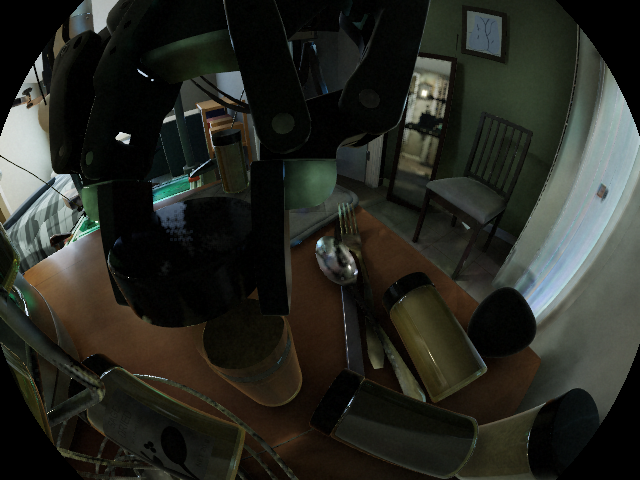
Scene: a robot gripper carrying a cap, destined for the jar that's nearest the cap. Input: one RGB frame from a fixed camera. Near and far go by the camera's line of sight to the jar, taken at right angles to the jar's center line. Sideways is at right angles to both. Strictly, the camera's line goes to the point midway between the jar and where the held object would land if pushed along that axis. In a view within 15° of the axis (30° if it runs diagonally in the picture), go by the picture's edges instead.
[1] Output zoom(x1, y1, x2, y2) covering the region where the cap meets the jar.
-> zoom(120, 170, 370, 420)
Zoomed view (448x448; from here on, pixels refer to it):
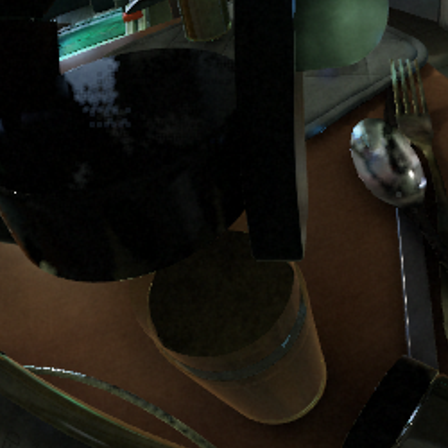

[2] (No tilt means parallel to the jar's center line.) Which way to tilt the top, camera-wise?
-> Toward the camera.

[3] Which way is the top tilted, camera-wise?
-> Away from the camera.

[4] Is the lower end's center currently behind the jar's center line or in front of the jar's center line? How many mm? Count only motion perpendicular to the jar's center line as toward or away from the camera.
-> 0.4 mm in front

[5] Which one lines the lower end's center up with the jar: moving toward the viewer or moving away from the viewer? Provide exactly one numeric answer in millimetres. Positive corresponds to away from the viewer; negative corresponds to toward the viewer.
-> 0.4

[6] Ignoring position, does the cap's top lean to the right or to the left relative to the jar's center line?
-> right

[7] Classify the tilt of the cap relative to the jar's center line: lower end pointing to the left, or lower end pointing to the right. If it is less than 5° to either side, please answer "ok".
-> left
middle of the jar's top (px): (218, 291)
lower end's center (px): (132, 176)
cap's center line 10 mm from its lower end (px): (114, 122)
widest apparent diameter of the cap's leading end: 261 px
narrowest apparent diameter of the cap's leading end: 158 px
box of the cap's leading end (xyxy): [14, 109, 263, 283]
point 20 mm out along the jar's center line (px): (193, 248)
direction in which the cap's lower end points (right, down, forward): [-0.01, 0.86, 0.52]
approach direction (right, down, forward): [0.00, 0.75, 0.66]
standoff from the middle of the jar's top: 45.0 mm
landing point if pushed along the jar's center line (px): (207, 300)
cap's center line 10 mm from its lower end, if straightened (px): (108, 130)
